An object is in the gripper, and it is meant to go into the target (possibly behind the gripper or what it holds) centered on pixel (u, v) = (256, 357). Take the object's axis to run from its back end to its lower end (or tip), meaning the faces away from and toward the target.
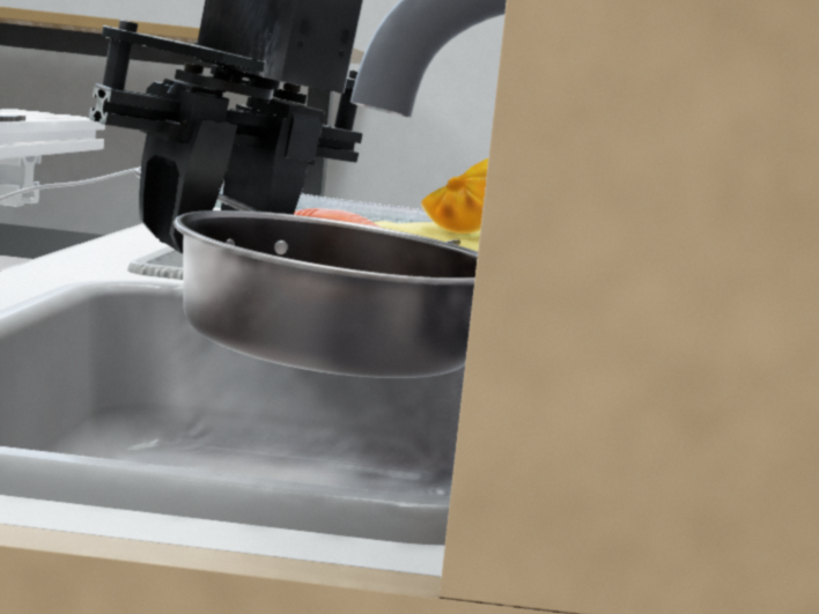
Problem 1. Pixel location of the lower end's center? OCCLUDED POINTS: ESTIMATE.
(330, 341)
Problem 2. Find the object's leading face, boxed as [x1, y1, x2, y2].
[190, 308, 466, 381]
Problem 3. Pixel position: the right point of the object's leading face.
(466, 360)
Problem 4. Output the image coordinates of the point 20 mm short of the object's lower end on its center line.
(340, 275)
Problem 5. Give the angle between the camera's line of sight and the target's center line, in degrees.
78
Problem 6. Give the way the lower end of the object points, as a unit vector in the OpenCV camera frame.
[-0.16, 0.97, 0.18]
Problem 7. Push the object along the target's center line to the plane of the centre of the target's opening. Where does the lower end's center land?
(327, 367)
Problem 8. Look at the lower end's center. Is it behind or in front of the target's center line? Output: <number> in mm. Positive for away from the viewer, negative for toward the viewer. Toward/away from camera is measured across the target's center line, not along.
-5
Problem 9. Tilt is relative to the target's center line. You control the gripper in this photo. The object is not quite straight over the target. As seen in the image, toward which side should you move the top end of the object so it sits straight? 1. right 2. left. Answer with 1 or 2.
2
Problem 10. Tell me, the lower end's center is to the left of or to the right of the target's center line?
Right
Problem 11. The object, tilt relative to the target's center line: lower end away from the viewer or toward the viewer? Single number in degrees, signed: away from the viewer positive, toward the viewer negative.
2
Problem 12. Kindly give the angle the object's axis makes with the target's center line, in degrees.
3
